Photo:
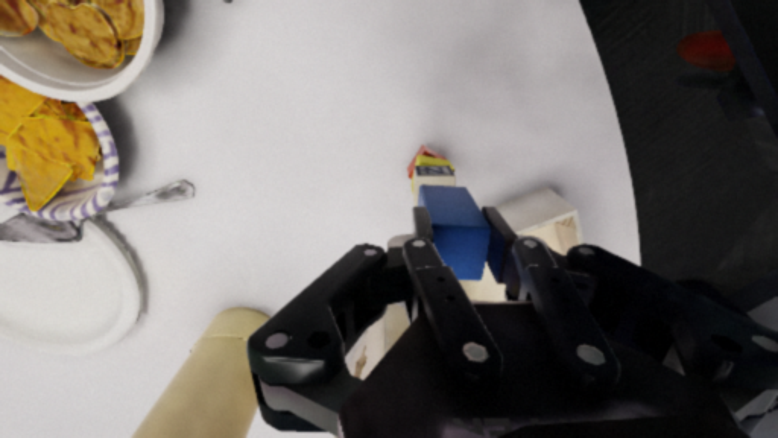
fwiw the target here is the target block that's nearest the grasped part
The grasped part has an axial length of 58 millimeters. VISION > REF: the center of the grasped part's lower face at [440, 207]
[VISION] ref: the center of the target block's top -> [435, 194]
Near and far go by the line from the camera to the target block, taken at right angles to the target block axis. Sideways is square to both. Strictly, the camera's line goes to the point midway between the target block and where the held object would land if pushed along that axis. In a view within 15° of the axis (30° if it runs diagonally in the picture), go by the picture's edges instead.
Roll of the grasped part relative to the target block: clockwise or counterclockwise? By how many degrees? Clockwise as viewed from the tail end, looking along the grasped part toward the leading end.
clockwise, 4 deg
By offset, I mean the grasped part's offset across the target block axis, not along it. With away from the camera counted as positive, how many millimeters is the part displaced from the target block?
-9.0 mm
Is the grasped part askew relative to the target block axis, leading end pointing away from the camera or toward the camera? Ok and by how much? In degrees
0 deg
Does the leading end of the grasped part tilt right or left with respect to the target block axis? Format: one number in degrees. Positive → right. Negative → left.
0
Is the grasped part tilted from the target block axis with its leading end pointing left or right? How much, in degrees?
0 deg
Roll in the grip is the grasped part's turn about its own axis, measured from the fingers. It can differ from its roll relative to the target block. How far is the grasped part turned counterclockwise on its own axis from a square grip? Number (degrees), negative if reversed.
-4
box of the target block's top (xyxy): [415, 175, 456, 212]
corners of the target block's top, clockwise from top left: [416, 175], [456, 175], [453, 212], [415, 211]
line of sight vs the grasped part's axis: 24 deg
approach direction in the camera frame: [0.01, -0.41, 0.91]
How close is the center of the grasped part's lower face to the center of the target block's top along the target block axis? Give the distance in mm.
Hard to tell at this size: probably 33 to 60 mm. A closer look would help.
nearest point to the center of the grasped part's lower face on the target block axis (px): [444, 219]
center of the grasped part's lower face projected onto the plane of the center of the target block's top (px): [431, 183]
